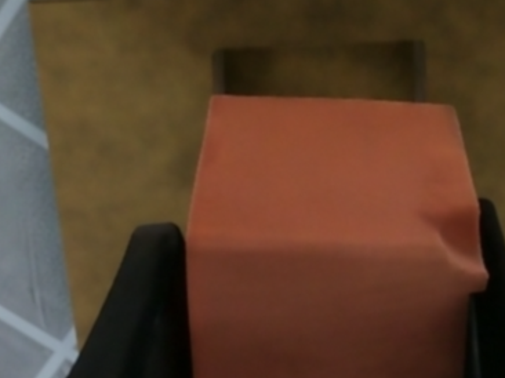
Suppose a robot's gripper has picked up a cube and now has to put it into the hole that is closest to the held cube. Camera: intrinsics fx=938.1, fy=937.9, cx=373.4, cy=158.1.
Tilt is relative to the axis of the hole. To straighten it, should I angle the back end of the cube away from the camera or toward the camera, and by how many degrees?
Toward the camera, 15 degrees

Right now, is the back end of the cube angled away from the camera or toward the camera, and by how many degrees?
Away from the camera, 15 degrees

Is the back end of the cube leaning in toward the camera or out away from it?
away

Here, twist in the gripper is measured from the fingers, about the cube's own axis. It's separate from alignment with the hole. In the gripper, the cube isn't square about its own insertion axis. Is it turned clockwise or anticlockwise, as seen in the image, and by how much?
clockwise, 6°

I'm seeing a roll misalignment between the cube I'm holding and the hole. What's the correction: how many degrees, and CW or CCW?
6° CCW

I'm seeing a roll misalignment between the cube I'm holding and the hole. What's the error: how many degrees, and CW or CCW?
6° CW

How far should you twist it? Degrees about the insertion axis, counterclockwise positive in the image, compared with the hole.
+6
